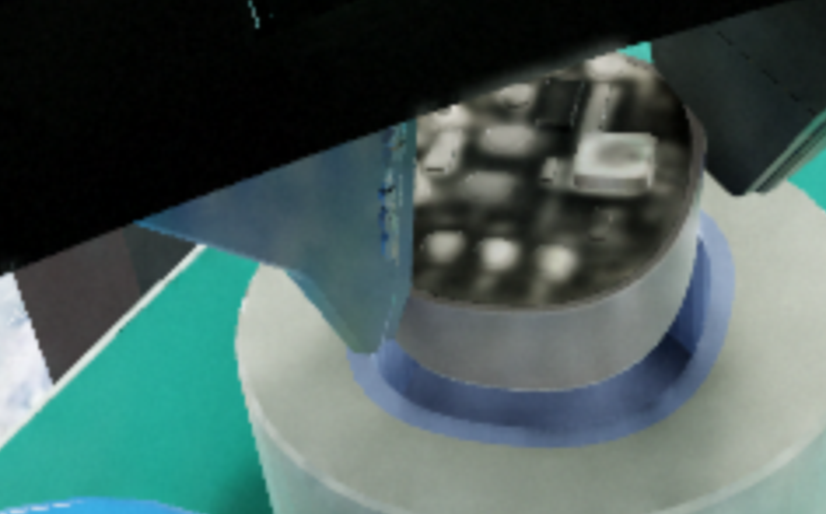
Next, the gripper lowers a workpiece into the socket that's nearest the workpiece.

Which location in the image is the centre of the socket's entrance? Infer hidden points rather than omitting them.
[538, 297]
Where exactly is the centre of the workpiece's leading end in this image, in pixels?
[537, 263]
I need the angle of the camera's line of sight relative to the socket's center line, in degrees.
48.6
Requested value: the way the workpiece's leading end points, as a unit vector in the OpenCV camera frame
[0.25, 0.62, 0.75]
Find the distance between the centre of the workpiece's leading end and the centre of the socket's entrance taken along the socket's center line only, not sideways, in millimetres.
4
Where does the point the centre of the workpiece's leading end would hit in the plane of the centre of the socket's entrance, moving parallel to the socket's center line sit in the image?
[540, 302]
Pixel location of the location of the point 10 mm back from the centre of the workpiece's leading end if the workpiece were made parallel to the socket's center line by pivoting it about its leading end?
[530, 160]
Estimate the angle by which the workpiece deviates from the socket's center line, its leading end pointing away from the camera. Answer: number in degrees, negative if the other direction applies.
7.7
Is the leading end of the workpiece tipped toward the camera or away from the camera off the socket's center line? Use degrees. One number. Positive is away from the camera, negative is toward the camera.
7.7
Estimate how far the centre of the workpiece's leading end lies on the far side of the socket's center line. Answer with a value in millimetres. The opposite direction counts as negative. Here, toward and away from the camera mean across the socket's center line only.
-1
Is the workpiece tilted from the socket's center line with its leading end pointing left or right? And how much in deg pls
2.2° right
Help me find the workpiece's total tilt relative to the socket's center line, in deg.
8.1
